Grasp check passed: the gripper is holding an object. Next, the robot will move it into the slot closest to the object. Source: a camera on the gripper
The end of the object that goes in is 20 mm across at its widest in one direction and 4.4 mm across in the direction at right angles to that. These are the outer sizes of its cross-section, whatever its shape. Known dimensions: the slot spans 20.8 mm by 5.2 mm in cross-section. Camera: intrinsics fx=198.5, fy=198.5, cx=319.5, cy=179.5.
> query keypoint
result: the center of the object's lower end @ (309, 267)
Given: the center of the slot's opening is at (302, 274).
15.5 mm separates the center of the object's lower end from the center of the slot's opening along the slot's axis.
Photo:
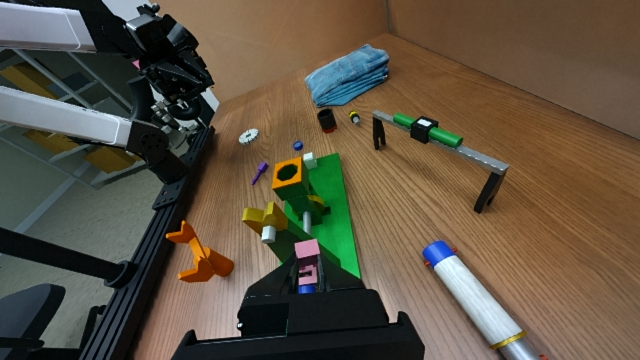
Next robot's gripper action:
Tilt the object's rear end 18 degrees left, pivoting on its leading end. Twist it 11 degrees clockwise, as seen from its rear end. Shift the object 13.2 mm left and 1.5 mm toward the bottom of the picture. Then slide it straight in.
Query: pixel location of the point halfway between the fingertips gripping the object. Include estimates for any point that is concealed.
(308, 257)
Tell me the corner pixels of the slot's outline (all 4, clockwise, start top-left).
(294, 273), (311, 270), (311, 275), (293, 278)
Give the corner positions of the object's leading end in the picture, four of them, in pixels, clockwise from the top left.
(299, 267), (317, 263), (318, 266), (300, 271)
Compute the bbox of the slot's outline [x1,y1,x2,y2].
[293, 270, 311, 278]
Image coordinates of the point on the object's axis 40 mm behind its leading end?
(307, 250)
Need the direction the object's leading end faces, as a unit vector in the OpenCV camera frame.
[0.00, 0.69, 0.73]
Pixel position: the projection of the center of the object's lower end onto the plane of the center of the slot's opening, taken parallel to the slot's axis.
(314, 271)
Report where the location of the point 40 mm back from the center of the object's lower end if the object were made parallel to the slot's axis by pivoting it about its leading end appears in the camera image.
(293, 252)
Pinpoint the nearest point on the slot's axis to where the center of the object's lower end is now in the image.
(297, 270)
